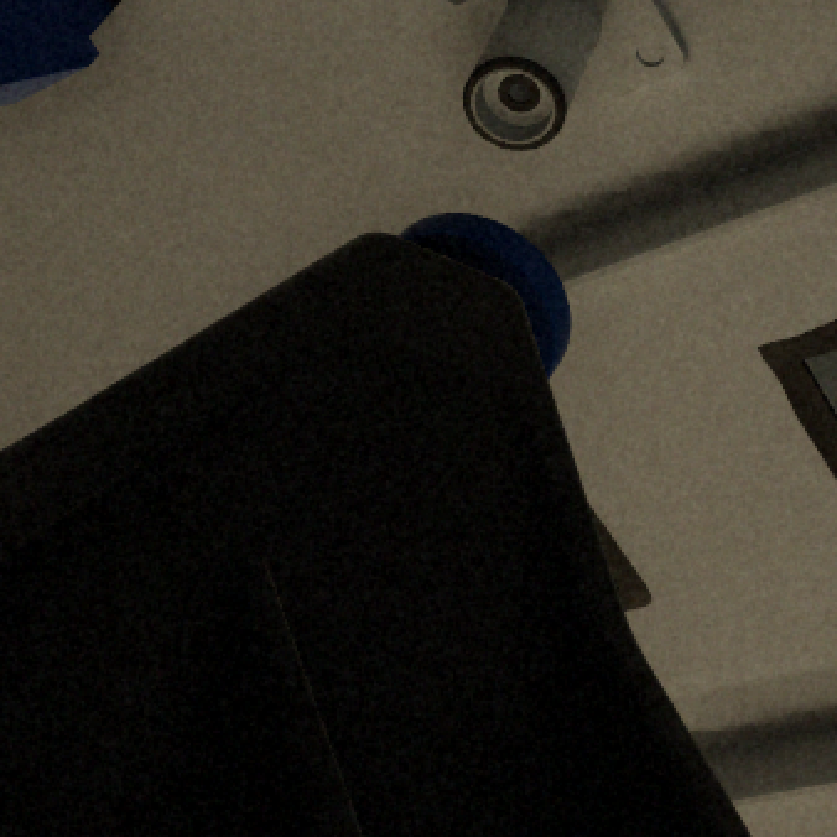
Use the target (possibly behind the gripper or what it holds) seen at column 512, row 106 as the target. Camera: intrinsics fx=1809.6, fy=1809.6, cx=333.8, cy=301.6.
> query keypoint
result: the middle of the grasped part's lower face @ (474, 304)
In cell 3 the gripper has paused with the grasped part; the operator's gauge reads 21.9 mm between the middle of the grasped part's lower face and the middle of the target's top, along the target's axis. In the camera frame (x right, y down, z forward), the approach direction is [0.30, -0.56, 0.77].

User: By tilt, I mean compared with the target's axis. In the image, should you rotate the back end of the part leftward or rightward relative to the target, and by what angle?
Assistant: Rightward, 10°
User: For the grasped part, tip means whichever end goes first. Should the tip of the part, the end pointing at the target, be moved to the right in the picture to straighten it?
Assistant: No
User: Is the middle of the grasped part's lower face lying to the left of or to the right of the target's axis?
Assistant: right
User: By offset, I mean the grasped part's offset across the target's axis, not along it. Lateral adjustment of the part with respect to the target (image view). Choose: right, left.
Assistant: Left
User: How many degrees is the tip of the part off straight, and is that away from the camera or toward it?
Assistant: 3°, away from the camera
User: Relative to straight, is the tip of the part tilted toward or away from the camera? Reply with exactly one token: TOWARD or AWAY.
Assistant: AWAY
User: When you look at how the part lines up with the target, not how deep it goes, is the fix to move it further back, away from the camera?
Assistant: No
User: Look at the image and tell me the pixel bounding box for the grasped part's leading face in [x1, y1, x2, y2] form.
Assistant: [381, 209, 573, 393]
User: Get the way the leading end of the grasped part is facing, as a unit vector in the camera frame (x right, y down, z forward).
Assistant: [0.43, -0.45, 0.78]
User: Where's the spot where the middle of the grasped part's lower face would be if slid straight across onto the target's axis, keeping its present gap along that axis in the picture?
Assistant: (442, 256)
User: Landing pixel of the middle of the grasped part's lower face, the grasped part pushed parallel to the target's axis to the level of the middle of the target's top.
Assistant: (540, 150)
